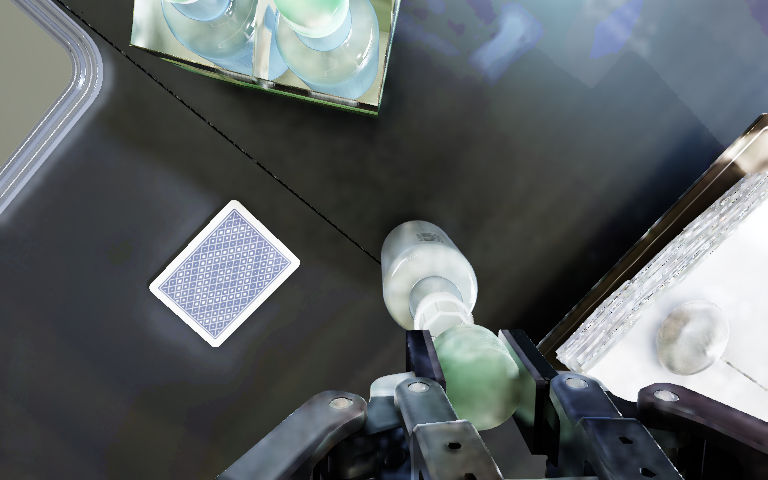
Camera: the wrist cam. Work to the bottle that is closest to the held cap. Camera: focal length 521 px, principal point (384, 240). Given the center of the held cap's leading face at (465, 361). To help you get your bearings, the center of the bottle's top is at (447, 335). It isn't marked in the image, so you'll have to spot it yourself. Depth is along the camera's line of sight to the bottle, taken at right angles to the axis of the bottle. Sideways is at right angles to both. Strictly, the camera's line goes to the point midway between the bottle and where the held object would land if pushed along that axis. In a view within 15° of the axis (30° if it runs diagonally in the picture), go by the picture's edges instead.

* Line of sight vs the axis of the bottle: 21.7°
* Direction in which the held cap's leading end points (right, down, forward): [-0.05, -0.20, 0.98]
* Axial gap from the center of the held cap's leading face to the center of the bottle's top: 35.7 mm
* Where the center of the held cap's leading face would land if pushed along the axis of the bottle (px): (449, 323)
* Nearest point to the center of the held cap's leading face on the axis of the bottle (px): (463, 375)

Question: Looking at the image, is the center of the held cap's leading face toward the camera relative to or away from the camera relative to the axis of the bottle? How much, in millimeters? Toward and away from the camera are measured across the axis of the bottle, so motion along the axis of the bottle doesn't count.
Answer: Toward, 4.2 mm

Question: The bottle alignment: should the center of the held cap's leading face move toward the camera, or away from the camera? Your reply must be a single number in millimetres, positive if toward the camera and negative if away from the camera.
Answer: -4.2

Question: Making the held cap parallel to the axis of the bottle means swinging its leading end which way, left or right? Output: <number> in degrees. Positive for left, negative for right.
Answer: -1.1

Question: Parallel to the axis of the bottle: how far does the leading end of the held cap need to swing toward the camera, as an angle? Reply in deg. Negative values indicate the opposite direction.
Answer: -2.6
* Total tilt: 2.8°
